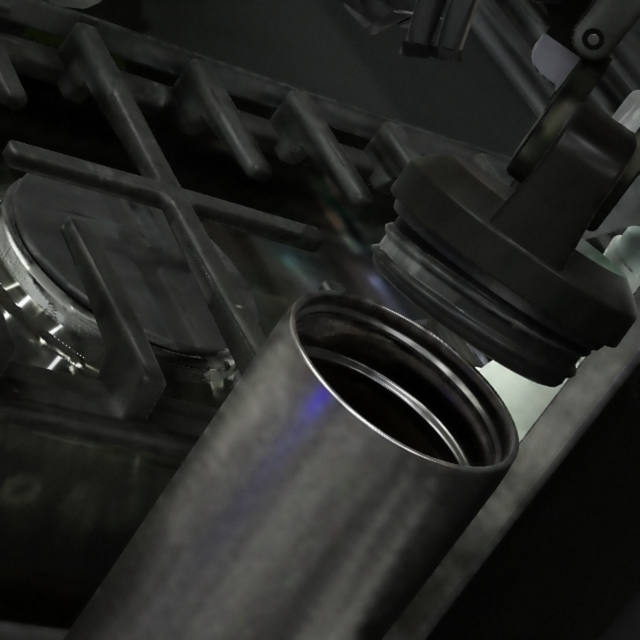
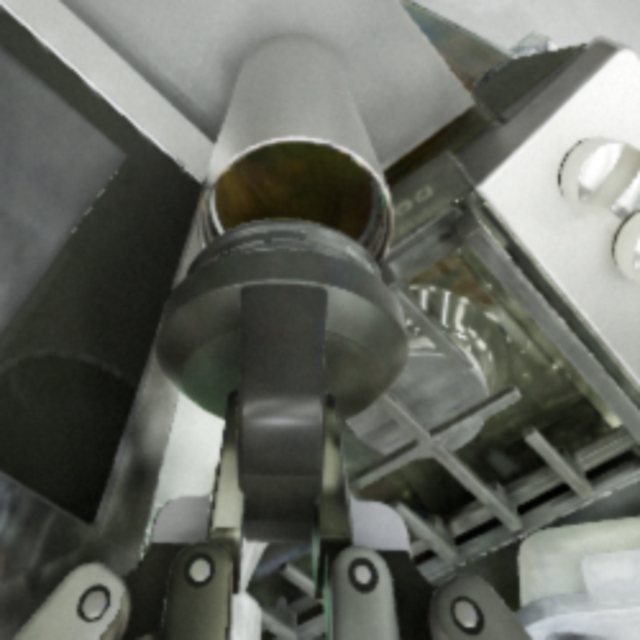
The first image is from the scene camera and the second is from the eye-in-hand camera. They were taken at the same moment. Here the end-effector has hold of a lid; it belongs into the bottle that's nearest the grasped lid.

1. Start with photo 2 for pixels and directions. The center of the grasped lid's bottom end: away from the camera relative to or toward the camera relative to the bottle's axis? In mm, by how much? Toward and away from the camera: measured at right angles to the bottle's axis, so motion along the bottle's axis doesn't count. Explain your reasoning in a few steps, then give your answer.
Photo 2: leading end at (283, 278), bottle at (295, 228)
Photo 1: leading end at (462, 324), bottle at (405, 378)
Let g be the gap along the axis, d the offset away from photo 2's camera, and s the offset to the right in photo 2
s ≈ -4.6 mm
In photo 2 it looks 16.8 mm out along the axis: 0.53 g + 0.85 d + 0.02 s = 16.8
In photo 1 it looks 21.1 mm out along the axis: 0.91 g + 0.41 d - 0.03 s = 21.1
Solving: g = 19.6 mm, d = 7.7 mm
Final answer: 7.7 mm away

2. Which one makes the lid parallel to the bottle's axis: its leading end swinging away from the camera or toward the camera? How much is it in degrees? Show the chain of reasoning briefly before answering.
If it were straight, the lid would be seen about 37° from end-on
It's seen about 53° from end-on
Its tail end leans 53 - 37 = 16° away from the camera, so its leading end points toward the camera
Final answer: 16° away

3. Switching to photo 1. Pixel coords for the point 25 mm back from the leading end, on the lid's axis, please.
(515, 249)

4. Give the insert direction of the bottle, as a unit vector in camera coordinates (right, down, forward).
[-0.51, 0.75, 0.41]

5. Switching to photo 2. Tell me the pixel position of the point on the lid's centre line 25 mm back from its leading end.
(282, 347)

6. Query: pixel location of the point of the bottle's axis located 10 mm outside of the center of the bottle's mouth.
(296, 243)

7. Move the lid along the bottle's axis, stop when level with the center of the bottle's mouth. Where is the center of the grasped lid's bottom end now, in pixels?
(283, 246)

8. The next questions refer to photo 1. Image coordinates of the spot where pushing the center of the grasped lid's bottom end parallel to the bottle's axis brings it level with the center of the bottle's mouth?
(424, 377)

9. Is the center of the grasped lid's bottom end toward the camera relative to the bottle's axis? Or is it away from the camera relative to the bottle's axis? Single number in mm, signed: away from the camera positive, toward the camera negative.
+8.1

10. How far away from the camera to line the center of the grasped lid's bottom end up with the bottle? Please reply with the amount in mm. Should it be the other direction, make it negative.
-8.1
